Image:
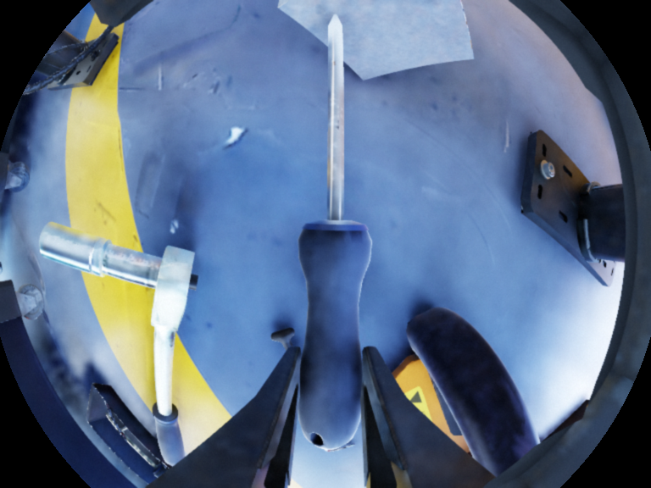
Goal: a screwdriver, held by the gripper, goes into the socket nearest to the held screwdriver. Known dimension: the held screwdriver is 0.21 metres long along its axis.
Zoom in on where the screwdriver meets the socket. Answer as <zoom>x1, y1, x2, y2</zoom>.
<zoom>270, 0, 370, 100</zoom>
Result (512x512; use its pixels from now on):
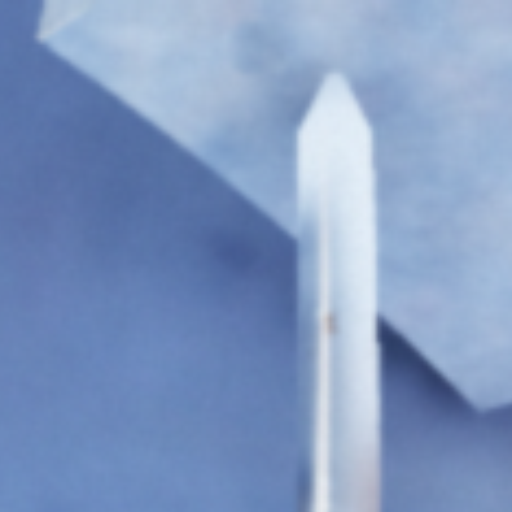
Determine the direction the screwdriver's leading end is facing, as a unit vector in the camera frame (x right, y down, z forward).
[0.01, -0.99, -0.13]
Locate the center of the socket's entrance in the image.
[260, 47]
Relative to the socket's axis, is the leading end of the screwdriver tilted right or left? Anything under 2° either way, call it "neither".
neither
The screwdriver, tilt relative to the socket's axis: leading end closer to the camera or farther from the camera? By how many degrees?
closer, 4°
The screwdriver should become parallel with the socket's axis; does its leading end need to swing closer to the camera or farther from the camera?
farther
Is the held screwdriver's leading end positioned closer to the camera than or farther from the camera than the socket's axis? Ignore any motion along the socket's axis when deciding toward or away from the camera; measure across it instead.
farther
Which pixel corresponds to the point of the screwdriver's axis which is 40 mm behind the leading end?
[336, 412]
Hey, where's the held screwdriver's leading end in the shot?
[334, 77]
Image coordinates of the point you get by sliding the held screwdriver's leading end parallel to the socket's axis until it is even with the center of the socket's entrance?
[334, 75]
